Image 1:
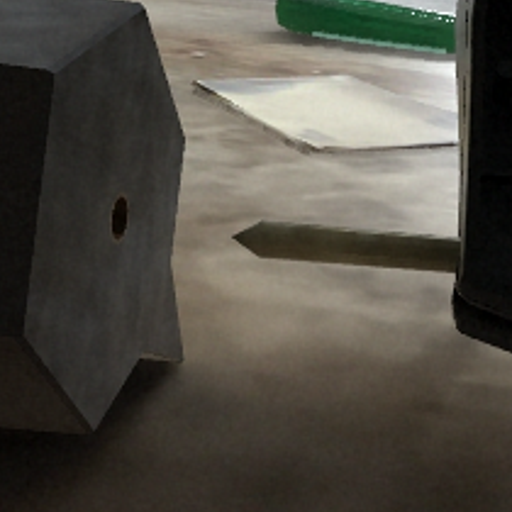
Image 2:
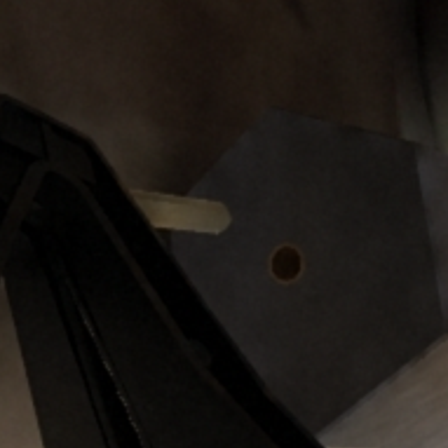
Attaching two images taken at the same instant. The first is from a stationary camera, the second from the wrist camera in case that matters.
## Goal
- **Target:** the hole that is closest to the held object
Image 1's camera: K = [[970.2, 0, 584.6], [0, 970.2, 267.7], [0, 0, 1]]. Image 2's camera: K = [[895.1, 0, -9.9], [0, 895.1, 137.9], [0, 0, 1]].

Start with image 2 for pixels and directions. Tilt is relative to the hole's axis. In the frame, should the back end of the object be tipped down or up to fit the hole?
up
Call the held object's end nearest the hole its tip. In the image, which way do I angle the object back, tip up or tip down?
Tip down
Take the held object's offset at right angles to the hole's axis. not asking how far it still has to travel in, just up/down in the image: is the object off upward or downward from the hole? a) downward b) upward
b
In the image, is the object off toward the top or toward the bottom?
Top
